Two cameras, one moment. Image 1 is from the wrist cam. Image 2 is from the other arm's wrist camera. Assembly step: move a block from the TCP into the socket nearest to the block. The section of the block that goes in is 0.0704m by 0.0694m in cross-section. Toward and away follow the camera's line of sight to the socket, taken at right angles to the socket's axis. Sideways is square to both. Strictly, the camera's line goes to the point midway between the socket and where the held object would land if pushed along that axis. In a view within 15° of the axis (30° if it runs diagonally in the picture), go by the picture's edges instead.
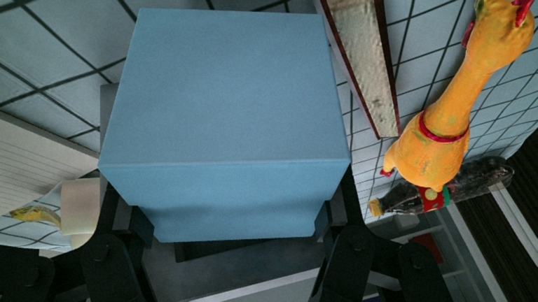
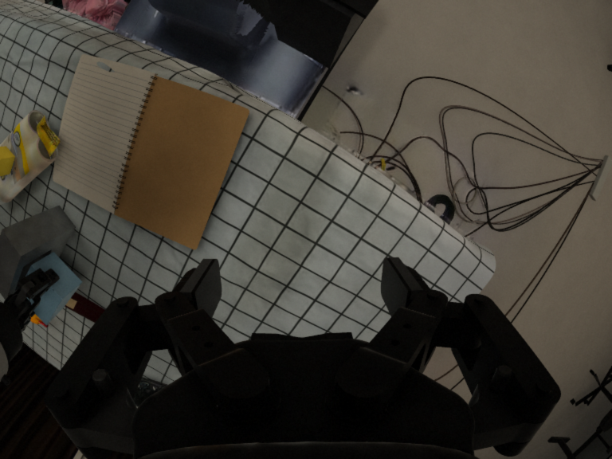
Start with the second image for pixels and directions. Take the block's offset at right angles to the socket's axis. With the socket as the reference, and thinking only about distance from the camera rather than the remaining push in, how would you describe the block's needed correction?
Closer to the camera
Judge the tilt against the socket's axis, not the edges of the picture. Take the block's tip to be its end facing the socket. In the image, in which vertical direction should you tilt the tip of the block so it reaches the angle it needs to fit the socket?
Up
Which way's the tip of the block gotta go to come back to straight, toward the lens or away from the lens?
Away
